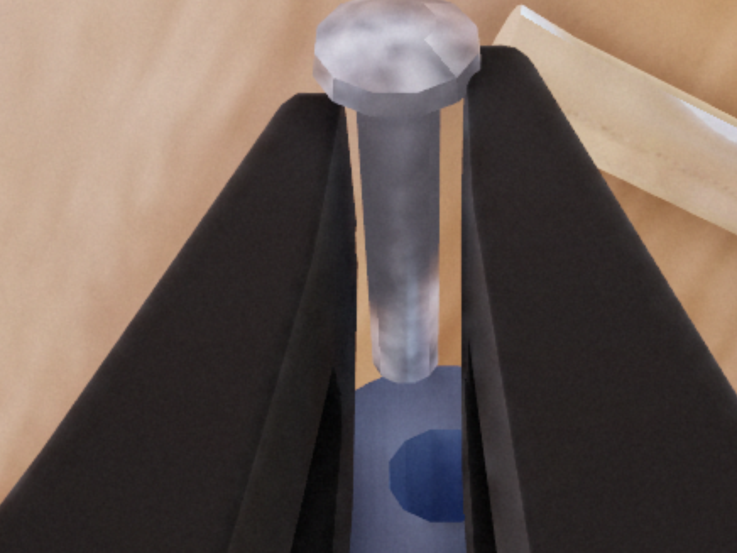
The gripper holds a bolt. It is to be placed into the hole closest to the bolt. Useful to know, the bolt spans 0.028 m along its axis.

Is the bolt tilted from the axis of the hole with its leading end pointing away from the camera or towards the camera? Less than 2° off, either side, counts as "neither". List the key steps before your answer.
If it were straight, the bolt would be seen about 43° from end-on
It's seen about 37° from end-on
Its back end leans 43 - 37 = 6° towards the camera, so its leading end points away from the camera
Answer: Away
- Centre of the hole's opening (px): [445, 474]
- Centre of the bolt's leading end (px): [405, 356]
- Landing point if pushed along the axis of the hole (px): [409, 473]
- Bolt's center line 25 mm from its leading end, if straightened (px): [395, 33]
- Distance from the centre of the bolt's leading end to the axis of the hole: 2.8 mm
